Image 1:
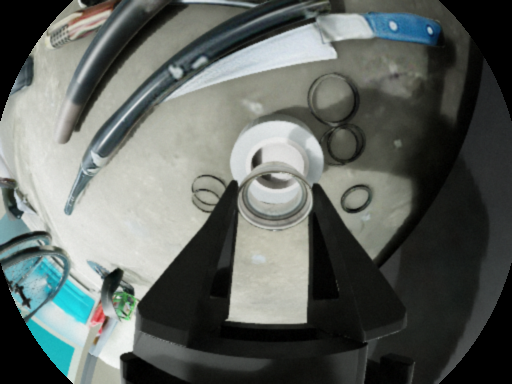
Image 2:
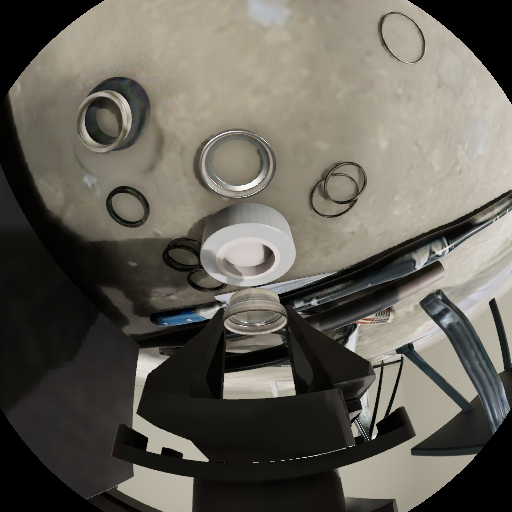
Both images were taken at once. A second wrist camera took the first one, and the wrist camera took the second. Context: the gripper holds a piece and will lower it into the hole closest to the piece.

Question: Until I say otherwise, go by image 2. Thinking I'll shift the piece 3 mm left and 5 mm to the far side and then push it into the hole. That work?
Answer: Not yet. That move goes the wrong way. Move the piece 3 mm left and 5 mm to the near side. Then guide it straight in.
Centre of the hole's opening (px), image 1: [277, 167]
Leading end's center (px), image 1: [274, 185]
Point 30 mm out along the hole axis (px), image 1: [278, 191]
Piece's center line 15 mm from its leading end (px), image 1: [275, 201]
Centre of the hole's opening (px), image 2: [248, 260]
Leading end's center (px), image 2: [254, 300]
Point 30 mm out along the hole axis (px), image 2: [250, 295]
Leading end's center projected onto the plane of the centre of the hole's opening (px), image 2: [251, 264]
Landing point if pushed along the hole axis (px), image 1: [274, 161]
